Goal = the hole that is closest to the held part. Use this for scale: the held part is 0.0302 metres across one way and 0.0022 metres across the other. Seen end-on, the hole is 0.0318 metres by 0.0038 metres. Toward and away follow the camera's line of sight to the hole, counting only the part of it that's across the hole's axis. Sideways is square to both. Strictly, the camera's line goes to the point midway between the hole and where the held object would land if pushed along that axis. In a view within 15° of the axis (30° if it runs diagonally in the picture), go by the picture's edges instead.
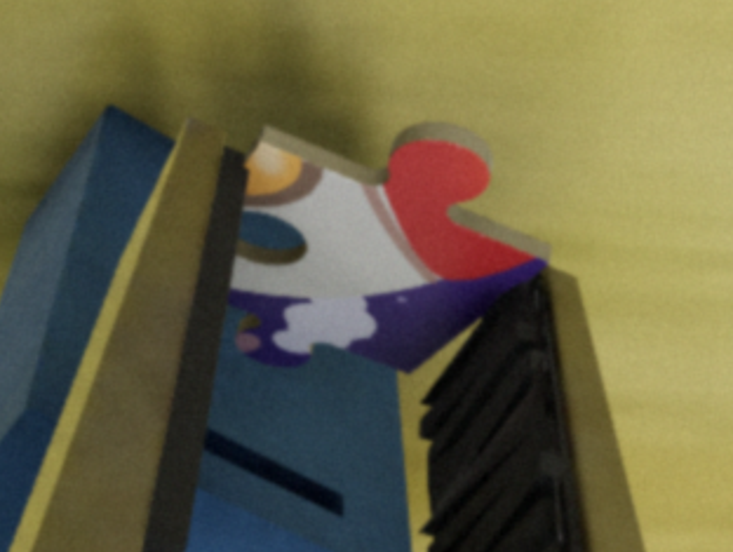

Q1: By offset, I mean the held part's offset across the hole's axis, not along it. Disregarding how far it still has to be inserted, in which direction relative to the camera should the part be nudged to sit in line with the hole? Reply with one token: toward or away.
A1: toward
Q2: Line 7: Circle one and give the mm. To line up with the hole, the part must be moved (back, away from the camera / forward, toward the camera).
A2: Forward, toward the camera, 0.7 mm
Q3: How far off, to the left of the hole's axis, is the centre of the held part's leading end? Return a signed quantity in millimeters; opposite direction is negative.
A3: 6.5
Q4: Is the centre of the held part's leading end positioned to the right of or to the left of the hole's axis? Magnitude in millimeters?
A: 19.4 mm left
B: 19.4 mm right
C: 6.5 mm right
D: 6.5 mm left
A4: D
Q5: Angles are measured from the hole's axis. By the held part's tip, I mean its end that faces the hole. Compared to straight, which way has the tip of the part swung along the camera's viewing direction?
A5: Away from the camera
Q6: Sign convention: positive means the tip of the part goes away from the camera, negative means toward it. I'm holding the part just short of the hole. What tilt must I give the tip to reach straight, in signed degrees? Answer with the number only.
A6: -26
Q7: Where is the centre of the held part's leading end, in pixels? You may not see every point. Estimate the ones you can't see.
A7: (261, 354)
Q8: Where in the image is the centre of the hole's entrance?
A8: (240, 455)
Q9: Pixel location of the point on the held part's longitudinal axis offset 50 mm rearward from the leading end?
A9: (458, 144)
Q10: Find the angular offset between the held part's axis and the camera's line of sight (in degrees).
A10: 30°
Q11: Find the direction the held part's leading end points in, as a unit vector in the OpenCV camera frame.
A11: [-0.36, 0.44, 0.82]
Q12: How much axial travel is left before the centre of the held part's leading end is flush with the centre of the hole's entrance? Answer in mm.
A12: 12.8 mm
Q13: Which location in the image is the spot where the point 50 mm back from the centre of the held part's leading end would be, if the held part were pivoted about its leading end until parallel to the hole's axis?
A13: (539, 48)
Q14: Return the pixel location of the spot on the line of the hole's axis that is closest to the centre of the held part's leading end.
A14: (298, 394)
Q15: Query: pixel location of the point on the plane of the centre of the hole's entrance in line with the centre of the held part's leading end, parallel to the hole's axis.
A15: (204, 417)
